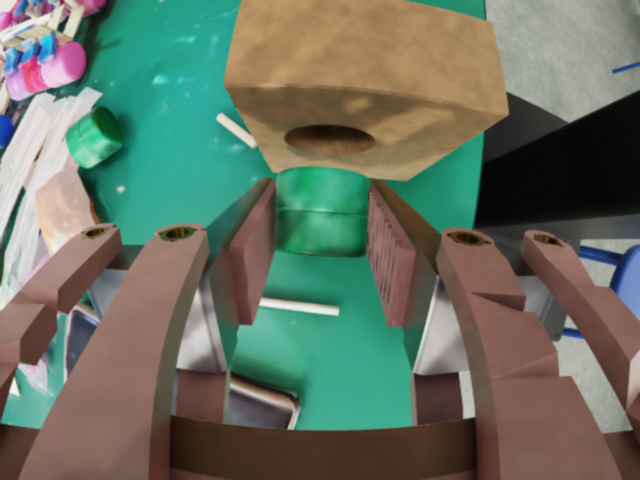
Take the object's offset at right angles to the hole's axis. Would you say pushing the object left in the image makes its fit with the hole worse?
Yes

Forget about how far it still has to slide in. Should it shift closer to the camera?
No

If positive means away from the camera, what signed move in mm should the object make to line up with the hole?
+5.6 mm
